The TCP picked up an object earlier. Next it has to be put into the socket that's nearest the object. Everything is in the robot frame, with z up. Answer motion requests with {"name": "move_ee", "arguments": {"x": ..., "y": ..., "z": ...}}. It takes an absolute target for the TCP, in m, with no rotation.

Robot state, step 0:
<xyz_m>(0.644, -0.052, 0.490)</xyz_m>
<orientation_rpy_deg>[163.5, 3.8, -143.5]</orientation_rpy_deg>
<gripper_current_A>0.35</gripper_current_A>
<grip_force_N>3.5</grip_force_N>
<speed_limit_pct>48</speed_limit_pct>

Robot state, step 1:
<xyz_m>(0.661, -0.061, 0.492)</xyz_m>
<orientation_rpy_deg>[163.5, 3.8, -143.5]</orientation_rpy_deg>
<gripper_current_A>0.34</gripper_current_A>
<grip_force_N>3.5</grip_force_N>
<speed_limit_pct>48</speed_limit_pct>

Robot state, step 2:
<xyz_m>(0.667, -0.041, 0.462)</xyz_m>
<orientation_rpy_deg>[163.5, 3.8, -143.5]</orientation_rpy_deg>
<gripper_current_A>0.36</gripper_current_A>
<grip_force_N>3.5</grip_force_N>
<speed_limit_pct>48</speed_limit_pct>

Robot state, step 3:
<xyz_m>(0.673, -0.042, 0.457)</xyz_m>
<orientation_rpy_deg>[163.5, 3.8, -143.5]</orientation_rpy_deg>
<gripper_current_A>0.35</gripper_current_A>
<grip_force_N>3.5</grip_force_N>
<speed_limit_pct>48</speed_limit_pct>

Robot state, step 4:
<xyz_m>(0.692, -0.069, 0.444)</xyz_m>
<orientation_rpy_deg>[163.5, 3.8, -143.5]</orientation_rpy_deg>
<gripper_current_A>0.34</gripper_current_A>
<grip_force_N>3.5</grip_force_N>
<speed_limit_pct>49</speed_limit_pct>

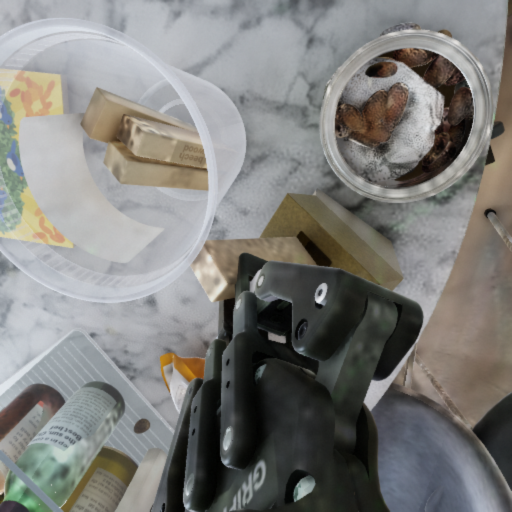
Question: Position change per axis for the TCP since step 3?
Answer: (0.019, -0.027, -0.013)
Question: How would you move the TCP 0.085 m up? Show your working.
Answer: Now at (0.692, -0.069, 0.444)
Move by (0.000, 0.000, 0.085)
x: 0.692 + 0.000 = 0.692
y: -0.069 + 0.000 = -0.069
z: 0.444 + 0.085 = 0.529
=> {"name": "move_ee", "arguments": {"x": 0.692, "y": -0.069, "z": 0.529}}
